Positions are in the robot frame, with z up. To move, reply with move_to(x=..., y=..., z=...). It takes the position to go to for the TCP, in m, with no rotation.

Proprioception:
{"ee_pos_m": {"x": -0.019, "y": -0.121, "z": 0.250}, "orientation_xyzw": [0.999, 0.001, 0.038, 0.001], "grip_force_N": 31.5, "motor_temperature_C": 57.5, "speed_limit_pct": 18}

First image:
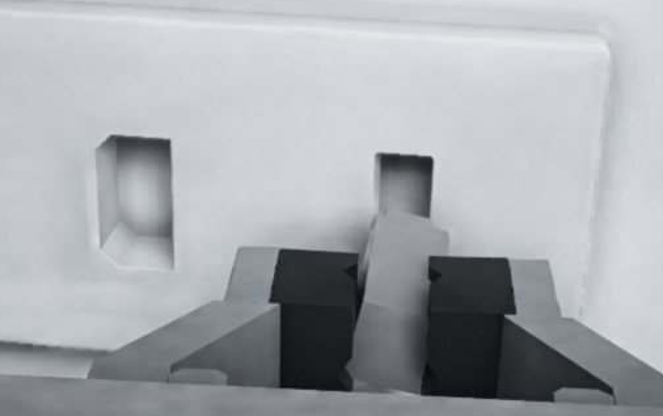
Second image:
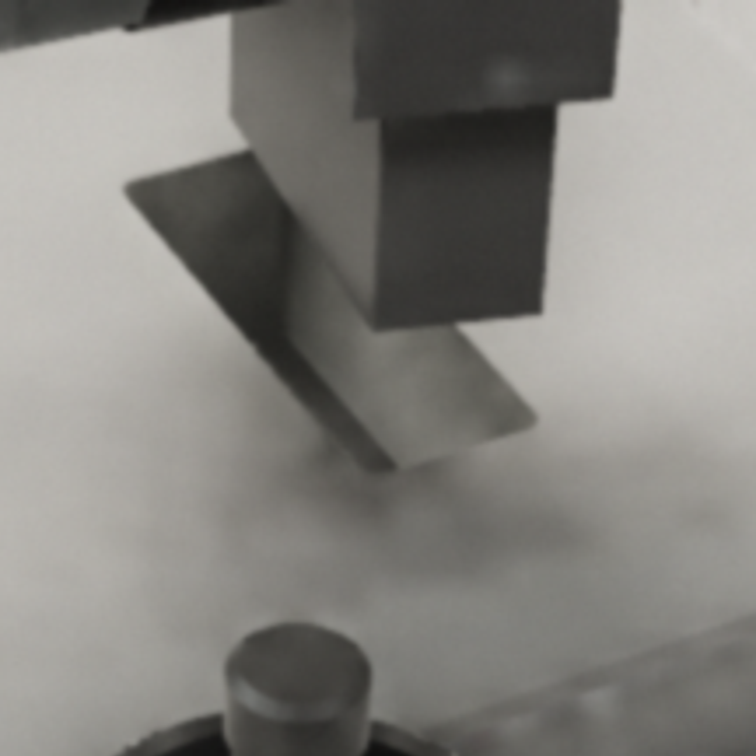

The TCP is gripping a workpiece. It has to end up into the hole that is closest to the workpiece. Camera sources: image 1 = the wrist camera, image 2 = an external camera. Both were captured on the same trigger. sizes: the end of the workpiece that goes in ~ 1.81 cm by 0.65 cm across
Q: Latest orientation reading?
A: [0.999, 0.001, 0.038, 0.001]
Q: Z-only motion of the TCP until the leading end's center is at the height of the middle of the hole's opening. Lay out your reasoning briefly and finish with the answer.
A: Now at {"x": -0.019, "y": -0.121, "z": 0.250}
Move by {"x": 0.000, "y": 0.000, "z": -0.007}
x: -0.019 + 0.000 = -0.019
y: -0.121 + 0.000 = -0.121
z: 0.250 - 0.007 = 0.243
Final answer: move_to(x=-0.019, y=-0.121, z=0.243)
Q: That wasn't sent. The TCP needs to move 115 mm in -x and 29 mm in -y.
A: move_to(x=-0.134, y=-0.150, z=0.250)
